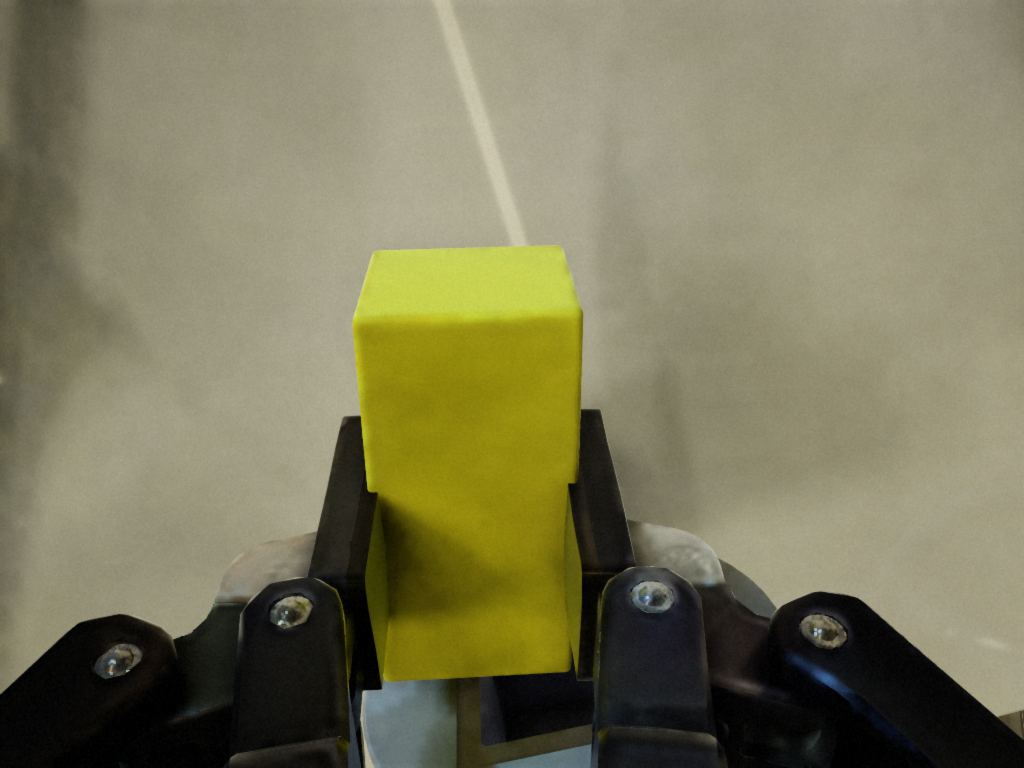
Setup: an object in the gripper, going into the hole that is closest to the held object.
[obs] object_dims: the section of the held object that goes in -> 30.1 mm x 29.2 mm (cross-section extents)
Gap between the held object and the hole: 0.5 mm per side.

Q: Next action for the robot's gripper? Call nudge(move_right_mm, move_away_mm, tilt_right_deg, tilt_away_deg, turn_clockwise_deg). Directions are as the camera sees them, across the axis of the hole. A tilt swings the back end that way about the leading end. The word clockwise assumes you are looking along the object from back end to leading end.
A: nudge(13.5, -8.8, -10, 3, -1)
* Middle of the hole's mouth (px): (570, 657)
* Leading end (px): (477, 618)
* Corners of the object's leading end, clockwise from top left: (393, 569), (555, 562), (575, 674), (383, 684)
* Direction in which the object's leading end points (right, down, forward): [0.01, 0.90, 0.43]
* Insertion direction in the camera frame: [0.20, 0.89, 0.41]
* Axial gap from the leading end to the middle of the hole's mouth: 5.5 mm
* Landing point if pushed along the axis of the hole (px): (483, 643)
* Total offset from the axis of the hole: 16.1 mm
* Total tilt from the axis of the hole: 11°
